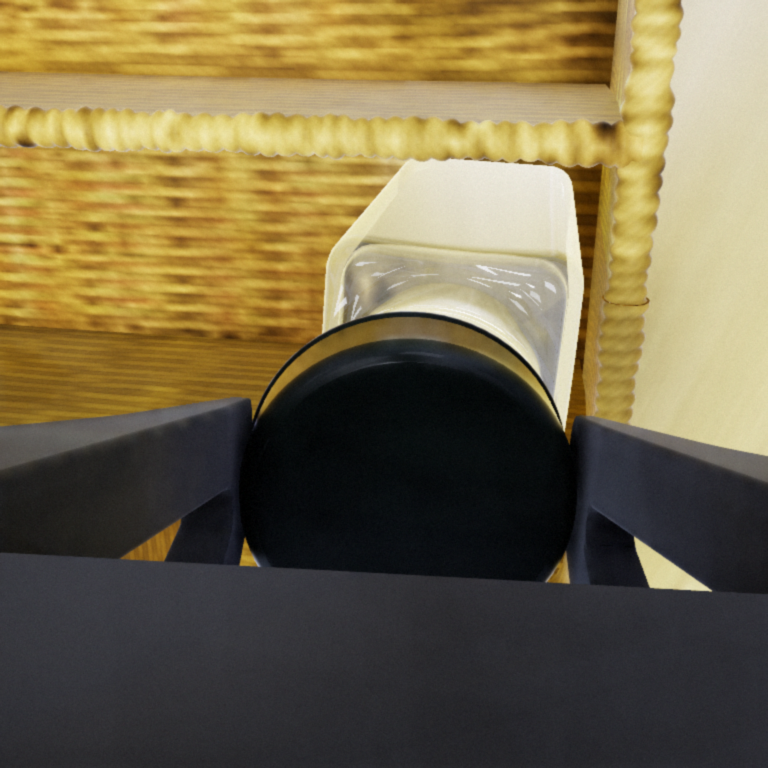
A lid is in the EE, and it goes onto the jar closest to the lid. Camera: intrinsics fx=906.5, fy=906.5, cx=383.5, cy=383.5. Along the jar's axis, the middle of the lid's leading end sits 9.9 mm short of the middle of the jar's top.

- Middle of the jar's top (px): (430, 421)
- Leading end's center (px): (406, 463)
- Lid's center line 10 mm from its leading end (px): (407, 496)
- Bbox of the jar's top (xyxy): [306, 300, 561, 532]
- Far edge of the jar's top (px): (399, 526)
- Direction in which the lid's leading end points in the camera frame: [0.01, -0.33, 0.94]
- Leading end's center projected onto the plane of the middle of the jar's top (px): (416, 432)

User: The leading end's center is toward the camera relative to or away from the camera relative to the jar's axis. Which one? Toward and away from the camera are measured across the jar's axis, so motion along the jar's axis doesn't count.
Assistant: Away

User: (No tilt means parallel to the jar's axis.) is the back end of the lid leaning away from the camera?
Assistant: no

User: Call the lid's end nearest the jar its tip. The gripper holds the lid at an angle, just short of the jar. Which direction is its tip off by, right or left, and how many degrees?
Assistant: Left, 8 degrees

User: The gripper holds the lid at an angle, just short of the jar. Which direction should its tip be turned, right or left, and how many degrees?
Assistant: Right, 8 degrees
